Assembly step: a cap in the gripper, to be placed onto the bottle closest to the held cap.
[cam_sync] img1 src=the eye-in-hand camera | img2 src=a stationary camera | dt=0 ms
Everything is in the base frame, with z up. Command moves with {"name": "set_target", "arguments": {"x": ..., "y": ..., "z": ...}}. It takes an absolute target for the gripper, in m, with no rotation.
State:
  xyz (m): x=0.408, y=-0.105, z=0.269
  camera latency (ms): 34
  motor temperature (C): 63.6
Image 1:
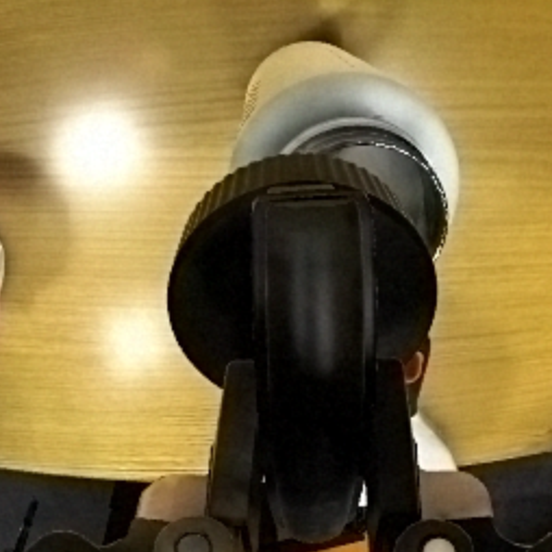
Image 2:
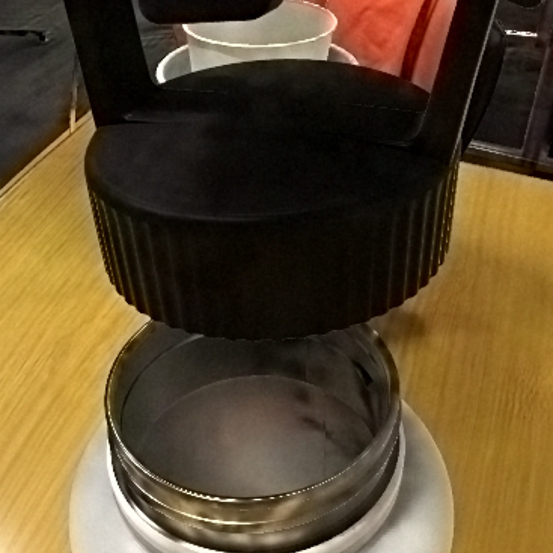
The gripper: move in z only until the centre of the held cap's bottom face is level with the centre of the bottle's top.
{"name": "set_target", "arguments": {"x": 0.408, "y": -0.105, "z": 0.248}}
